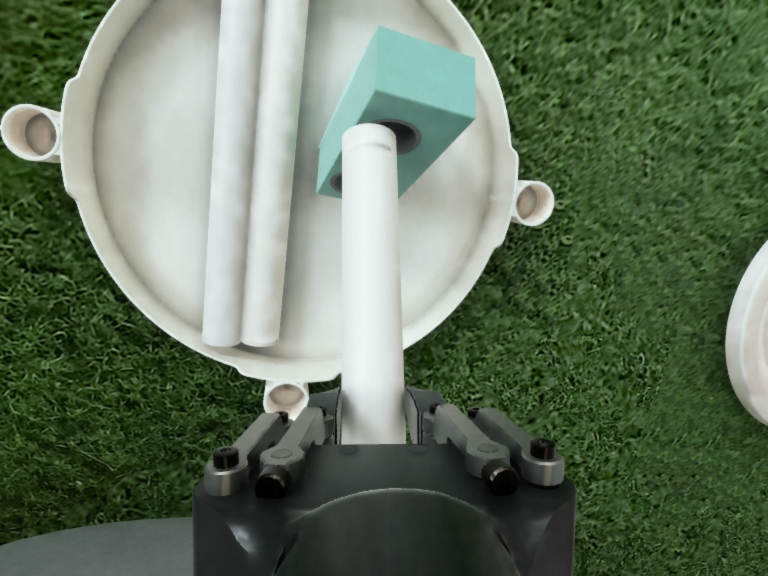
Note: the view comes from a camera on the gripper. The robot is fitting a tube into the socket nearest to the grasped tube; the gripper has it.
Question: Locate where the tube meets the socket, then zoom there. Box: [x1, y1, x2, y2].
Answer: [210, 20, 510, 320]
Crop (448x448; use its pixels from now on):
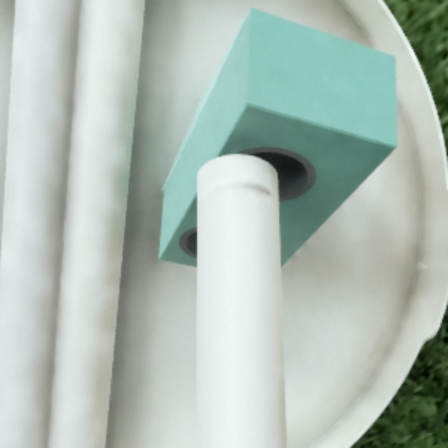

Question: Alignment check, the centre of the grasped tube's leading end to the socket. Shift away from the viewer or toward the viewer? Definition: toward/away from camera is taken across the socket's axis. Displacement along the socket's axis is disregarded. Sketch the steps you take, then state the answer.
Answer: Leading end at [237, 177], socket at [268, 176]
Gap along the axis ≈ 6.2 mm
Pushed straight in, it lands at [238, 163]
Its miss has a component of 11.7 px toward the viewer
Scale that way ≈ 1.55 px/mm
Offset = 11.7 / 1.55 = 7.5 mm
Final answer: Away

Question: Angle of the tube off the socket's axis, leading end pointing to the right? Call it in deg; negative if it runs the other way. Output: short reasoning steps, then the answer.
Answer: Leading end at [237, 177]
50 mm back along its center line: [239, 304]
If it were straight, that would be at [231, 304]
The difference has a component of 8.3 px to the right
At about 2.88 px/mm, that's 8.3 / 2.88 = 2.9 mm
Its back end leans asin(2.9 / 50) = 3° that way, so its leading end points to the left
Final answer: -3

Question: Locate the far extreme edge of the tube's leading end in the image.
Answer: [237, 199]

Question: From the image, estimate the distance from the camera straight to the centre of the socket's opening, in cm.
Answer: 28.5 cm

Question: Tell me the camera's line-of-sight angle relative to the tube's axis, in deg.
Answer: 57

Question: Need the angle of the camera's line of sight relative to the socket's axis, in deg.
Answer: 57

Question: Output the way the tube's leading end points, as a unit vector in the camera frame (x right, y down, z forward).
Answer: [-0.02, -0.96, 0.27]

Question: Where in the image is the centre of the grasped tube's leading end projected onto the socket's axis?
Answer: [267, 190]
